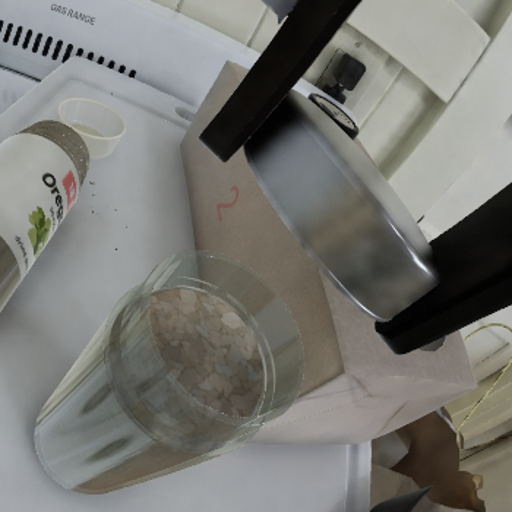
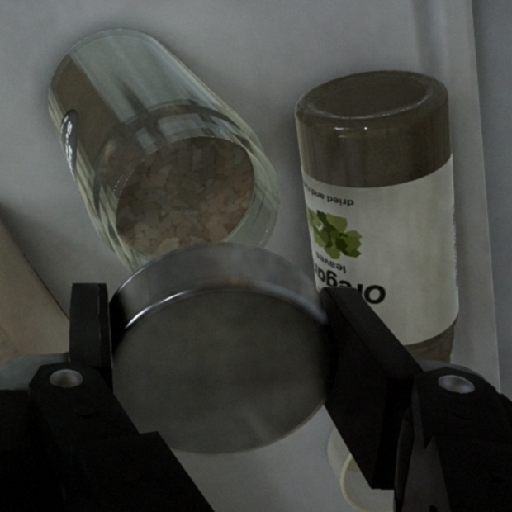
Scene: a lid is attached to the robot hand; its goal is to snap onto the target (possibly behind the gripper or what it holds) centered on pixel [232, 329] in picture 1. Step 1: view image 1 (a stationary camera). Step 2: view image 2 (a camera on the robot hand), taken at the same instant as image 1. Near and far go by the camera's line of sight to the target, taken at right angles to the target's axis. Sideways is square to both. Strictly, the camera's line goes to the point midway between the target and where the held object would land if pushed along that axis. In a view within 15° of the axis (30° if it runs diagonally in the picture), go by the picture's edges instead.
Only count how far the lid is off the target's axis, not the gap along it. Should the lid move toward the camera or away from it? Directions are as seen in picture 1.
toward
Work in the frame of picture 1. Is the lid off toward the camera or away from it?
away
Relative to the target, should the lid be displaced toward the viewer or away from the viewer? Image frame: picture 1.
Toward the viewer
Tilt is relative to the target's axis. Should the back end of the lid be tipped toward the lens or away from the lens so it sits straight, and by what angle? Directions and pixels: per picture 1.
Toward the lens, 10.1°
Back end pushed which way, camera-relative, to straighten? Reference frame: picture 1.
Toward the camera.
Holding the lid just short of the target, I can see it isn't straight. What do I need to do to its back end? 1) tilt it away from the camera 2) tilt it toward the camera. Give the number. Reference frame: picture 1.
2
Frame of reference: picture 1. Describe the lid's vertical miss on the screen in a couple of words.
Too far up
